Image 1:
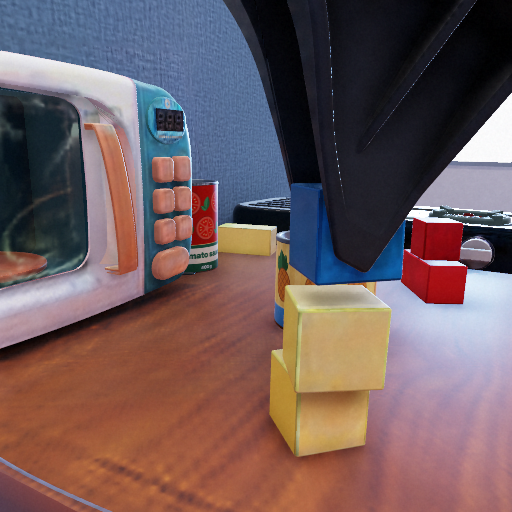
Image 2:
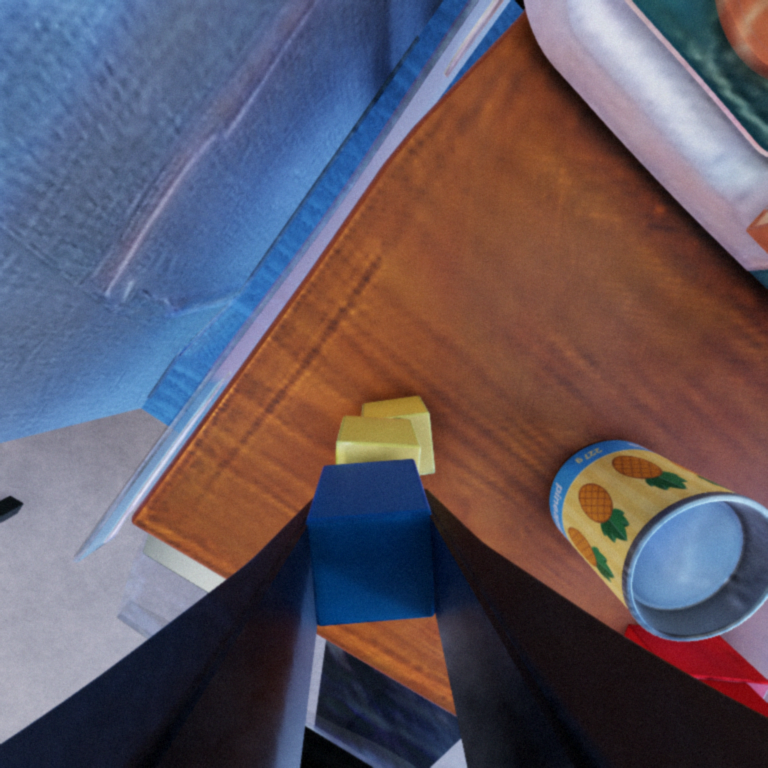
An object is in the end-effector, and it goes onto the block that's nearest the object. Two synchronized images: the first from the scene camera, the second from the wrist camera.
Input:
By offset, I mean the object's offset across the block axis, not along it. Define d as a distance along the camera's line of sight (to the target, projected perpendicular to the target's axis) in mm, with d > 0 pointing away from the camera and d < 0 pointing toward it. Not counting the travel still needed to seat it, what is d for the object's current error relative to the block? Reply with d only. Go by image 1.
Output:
-1
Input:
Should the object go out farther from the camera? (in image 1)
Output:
Yes
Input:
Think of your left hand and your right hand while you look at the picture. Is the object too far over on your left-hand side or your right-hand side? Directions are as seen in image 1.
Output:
It's too far over on the right-hand side.
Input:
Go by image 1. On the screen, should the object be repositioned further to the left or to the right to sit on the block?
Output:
It should be repositioned further to the left.
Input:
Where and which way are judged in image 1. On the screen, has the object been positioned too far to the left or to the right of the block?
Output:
It has been positioned too far to the right.
